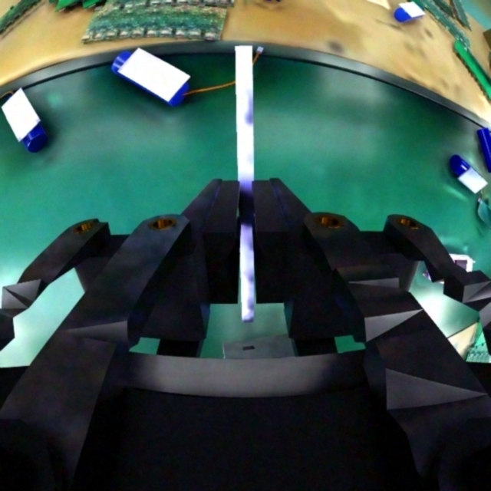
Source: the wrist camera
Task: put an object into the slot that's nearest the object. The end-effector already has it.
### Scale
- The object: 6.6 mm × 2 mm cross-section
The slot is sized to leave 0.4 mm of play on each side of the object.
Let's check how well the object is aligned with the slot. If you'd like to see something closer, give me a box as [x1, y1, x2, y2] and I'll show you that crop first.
[200, 280, 300, 380]
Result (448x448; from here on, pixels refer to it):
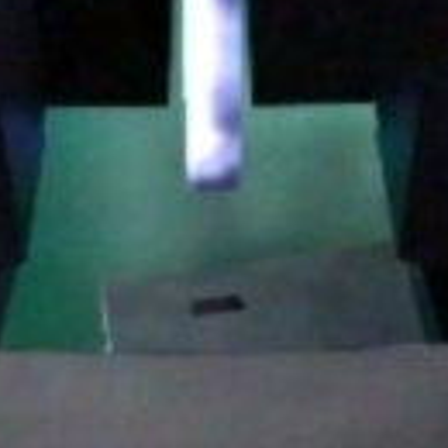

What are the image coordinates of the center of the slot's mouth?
(217, 305)

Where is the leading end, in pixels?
(214, 185)

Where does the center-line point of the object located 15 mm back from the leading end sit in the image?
(212, 100)

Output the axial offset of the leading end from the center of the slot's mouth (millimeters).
23 mm

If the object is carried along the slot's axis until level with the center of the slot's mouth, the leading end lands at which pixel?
(213, 295)

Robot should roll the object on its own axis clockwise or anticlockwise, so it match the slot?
anticlockwise

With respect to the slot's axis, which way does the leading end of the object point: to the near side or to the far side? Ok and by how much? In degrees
0 degrees

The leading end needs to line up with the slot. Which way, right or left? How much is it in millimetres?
0 mm

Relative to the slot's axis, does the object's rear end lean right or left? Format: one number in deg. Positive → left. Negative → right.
1

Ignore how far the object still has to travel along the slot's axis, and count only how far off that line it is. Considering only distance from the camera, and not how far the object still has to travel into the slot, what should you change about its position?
Move it closer to the camera

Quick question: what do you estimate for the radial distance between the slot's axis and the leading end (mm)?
2 mm
